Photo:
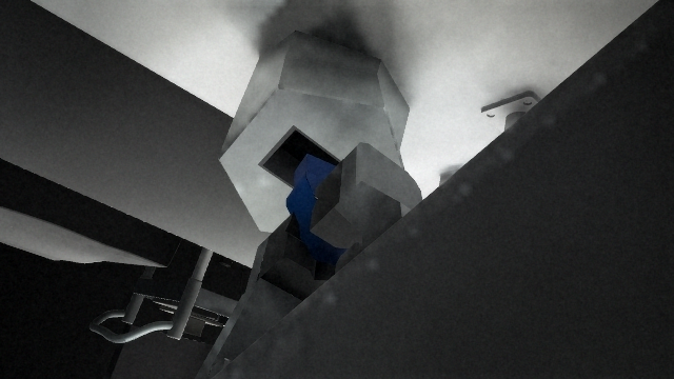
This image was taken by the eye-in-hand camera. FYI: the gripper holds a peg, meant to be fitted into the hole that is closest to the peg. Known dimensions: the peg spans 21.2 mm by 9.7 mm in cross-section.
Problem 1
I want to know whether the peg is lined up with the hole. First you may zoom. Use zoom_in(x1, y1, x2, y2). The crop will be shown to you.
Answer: zoom_in(140, 40, 420, 320)
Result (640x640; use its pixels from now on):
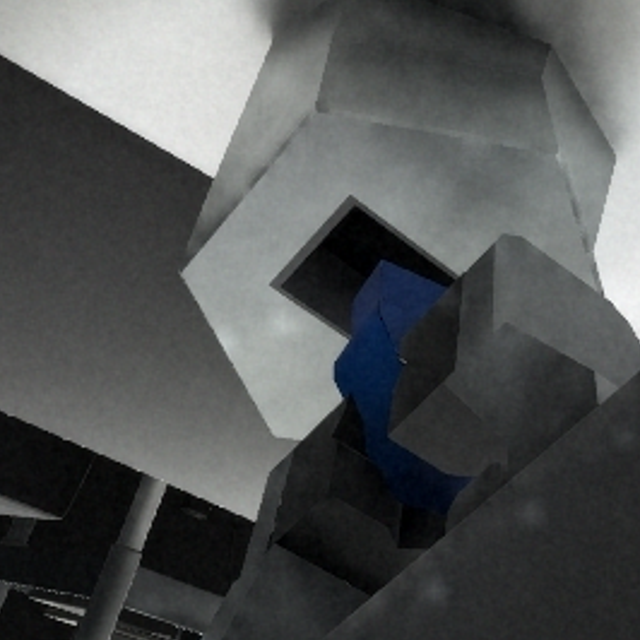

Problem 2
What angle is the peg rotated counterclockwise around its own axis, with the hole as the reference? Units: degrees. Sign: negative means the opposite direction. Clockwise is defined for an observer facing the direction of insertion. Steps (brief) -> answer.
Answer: Across its leading end, its midline runs from (366, 281) to (508, 341)
Matched to the hole, that would run from (374, 271) to (499, 350)
So it's rolled about 10° counterclockwise
=> +10

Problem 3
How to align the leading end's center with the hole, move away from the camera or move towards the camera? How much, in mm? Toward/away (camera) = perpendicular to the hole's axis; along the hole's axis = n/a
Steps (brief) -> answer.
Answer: Leading end at (439, 312), hole at (402, 308)
Gap along the axis ≈ 7.6 mm
Pushed straight in, it lands at (439, 276)
Its miss has a component of 32.2 px towards the camera
Scale that way ≈ 7.15 px/mm
Offset = 32.2 / 7.15 = 4.5 mm
=> 4.5 mm away

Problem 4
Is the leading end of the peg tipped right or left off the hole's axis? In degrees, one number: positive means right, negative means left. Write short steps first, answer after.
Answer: Leading end at (439, 312)
20 mm back along its center line: (451, 443)
If it were straight, that would be at (440, 425)
The difference has a component of 12.1 px right
At about 10.37 px/mm, that's 12.1 / 10.37 = 1.2 mm
Its back end leans asin(1.2 / 20) = 3° that way, so its leading end points left
=> -3

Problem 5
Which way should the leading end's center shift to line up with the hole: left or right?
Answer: left

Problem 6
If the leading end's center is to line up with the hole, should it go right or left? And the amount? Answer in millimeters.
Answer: 4.3 mm left

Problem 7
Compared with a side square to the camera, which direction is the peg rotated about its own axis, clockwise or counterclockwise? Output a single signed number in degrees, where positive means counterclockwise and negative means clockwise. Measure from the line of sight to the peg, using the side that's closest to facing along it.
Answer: -35

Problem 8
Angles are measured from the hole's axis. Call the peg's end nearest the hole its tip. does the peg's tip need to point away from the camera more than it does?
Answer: yes

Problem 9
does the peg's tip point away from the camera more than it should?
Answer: no

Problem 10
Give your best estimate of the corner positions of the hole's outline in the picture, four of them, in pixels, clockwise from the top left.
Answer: (354, 204), (521, 328), (444, 399), (279, 287)

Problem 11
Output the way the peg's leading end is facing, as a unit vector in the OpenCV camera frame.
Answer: [-0.07, -0.66, 0.75]

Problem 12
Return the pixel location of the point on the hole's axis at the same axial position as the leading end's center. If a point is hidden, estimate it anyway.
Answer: (400, 344)
